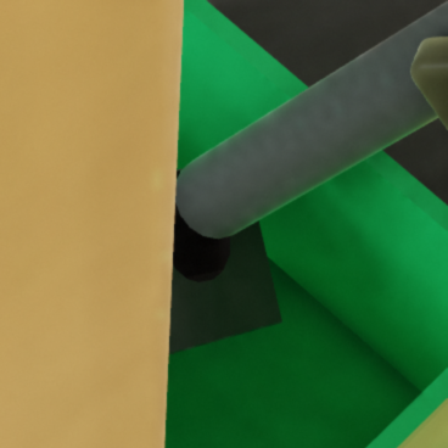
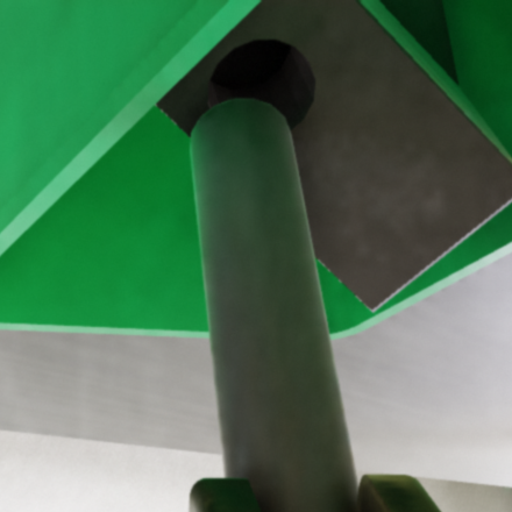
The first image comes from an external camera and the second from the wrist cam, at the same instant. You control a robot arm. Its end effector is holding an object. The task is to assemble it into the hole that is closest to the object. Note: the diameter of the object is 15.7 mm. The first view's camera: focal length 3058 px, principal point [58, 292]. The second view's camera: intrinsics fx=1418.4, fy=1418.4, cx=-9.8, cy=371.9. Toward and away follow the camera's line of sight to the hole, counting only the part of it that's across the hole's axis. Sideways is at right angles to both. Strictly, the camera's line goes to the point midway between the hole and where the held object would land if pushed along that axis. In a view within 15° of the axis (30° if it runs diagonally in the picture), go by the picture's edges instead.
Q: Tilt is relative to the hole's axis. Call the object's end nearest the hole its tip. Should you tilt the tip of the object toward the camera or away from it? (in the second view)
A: away
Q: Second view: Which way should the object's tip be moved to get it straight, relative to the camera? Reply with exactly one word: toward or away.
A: away
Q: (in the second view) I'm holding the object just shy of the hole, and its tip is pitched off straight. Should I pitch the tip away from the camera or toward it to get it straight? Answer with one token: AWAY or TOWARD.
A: AWAY
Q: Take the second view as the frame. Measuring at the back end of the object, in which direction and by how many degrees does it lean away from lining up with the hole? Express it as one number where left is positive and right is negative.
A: +6°
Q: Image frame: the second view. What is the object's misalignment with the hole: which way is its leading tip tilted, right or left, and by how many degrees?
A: Right, 6 degrees
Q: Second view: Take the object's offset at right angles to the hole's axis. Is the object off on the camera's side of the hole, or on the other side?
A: the other side
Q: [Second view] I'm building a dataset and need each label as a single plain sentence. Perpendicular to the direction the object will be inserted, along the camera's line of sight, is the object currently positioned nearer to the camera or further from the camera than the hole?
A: It is positioned further from the camera.
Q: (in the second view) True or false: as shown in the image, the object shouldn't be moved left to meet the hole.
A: True
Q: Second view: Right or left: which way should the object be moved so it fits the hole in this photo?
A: right
